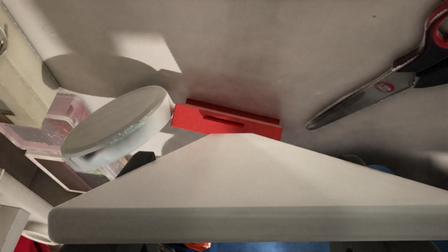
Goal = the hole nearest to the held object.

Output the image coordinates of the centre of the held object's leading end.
x=231, y=135

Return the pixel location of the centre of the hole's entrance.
x=223, y=121

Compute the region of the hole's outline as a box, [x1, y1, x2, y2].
[202, 114, 244, 128]

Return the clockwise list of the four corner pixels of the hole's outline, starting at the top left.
x=203, y=114, x=244, y=124, x=243, y=128, x=202, y=118

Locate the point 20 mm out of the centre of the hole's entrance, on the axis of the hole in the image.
x=221, y=122

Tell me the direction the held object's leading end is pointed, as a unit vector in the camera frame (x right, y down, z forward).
[0.01, 0.00, 1.00]

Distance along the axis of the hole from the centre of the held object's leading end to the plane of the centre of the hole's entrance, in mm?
Unclear from nearly end-on: roughly 0 to 32 mm. A side view would settle it.

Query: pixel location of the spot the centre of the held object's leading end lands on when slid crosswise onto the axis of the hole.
x=222, y=121

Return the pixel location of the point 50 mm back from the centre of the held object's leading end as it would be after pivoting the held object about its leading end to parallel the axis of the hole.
x=228, y=140

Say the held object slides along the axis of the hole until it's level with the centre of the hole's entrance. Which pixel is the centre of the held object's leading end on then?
x=232, y=134

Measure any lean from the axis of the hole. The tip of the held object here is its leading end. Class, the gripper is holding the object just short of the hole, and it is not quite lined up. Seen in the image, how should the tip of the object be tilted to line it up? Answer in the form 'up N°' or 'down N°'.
up 3°

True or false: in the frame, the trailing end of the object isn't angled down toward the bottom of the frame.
True

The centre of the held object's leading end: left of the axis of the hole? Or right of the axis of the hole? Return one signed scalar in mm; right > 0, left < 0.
7.1

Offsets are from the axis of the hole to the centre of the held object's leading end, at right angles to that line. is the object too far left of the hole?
no

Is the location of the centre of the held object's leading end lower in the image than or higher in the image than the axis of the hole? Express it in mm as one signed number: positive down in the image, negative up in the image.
10.1

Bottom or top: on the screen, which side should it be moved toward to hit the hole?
top

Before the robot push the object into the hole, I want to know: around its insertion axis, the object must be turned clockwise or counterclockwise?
Clockwise

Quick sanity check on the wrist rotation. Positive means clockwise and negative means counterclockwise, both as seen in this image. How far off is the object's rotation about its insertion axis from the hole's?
-14°

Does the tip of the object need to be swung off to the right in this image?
Yes.

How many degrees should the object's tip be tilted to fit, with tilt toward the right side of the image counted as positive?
3°
